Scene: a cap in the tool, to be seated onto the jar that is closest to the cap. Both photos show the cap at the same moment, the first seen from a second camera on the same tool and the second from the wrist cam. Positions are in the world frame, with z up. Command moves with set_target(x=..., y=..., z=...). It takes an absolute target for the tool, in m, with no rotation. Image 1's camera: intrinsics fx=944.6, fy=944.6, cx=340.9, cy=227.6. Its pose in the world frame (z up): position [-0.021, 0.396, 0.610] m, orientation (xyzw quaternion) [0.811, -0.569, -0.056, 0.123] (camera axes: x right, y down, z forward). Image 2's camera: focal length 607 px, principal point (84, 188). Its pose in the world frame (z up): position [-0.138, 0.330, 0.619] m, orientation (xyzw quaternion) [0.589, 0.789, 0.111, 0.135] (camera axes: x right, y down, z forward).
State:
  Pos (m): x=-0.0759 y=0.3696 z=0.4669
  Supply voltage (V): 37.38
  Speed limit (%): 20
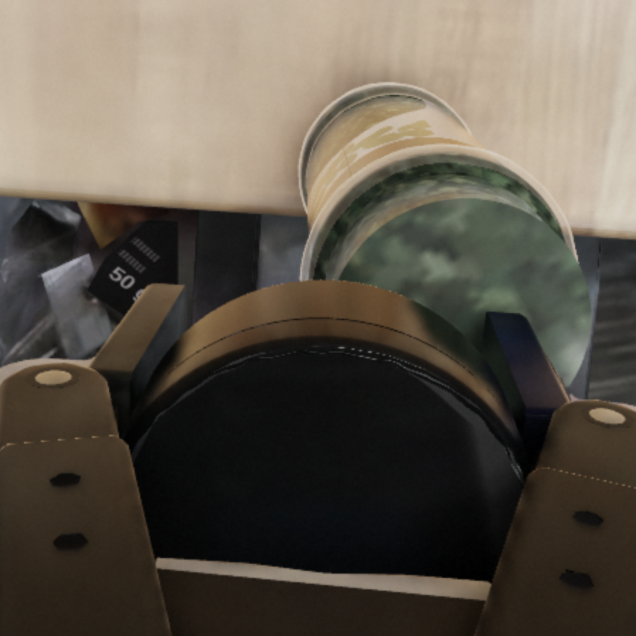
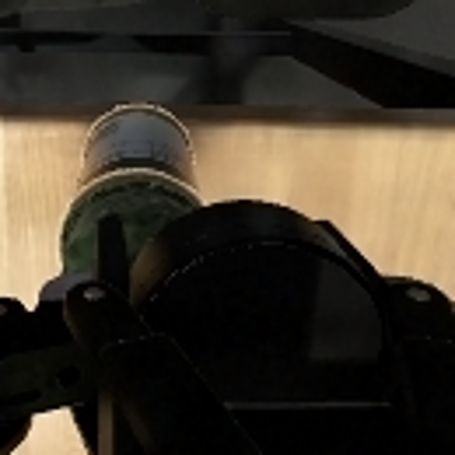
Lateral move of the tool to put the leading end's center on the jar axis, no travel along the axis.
set_target(x=-0.0609, y=0.3516, z=0.4669)
